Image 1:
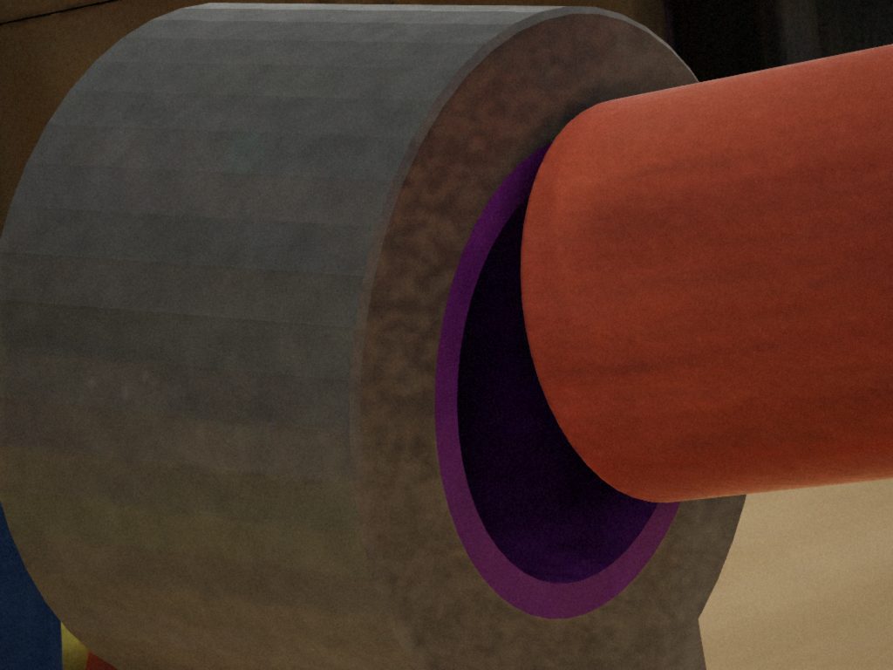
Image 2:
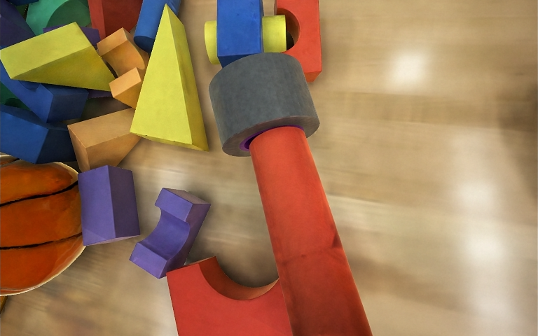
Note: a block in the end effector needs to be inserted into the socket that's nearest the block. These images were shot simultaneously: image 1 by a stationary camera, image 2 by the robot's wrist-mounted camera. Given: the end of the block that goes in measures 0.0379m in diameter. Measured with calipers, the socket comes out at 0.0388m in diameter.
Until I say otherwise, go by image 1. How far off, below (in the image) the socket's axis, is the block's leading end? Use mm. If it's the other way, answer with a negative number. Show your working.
Leading end at (640, 301), socket at (580, 376)
Gap along the axis ≈ 5.0 mm
Pushed straight in, it lands at (595, 298)
Its miss has a component of 79.3 px up in the image
Scale that way ≈ 10.79 px/mm
Offset = 79.3 / 10.79 = 7.3 mm
=> -7.3

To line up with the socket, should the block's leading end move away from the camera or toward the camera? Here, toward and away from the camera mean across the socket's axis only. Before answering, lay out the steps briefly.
Image 1: leading end at (640, 301), socket at (580, 376)
Image 2: leading end at (277, 142), socket at (271, 139)
Let g be the gap along the axis, d the offset away from image 1's camera, and s the offset downward in image 1
s ≈ -7.3 mm
In image 1 it looks 4.9 mm out along the axis: 0.83 g + 0.55 d + 0.01 s = 4.9
In image 2 it looks 2.9 mm across the axis (right is positive): 0.98 d - 0.2 s = 2.9
Solving: g = 5.0 mm, d = 1.5 mm
=> toward

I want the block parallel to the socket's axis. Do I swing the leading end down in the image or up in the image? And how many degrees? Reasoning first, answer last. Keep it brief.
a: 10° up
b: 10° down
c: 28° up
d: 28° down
Leading end at (640, 301)
20 mm back along its center line: (825, 273)
If it were straight, that would be at (830, 314)
The difference has a component of 40.9 px up in the image
At about 11.31 px/mm, that's 40.9 / 11.31 = 3.6 mm
Its tail end leans asin(3.6 / 20) = 10° that way, so its leading end points down in the image
=> a

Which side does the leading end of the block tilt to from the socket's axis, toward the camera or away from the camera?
away
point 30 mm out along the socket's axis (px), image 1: (865, 401)
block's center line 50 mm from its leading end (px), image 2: (297, 215)
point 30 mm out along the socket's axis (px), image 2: (283, 181)
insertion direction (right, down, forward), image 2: [-0.26, -0.94, 0.21]
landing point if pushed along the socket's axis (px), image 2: (275, 135)

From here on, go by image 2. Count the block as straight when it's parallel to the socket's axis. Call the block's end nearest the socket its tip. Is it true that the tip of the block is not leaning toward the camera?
Yes

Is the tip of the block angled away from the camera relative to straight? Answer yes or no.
yes
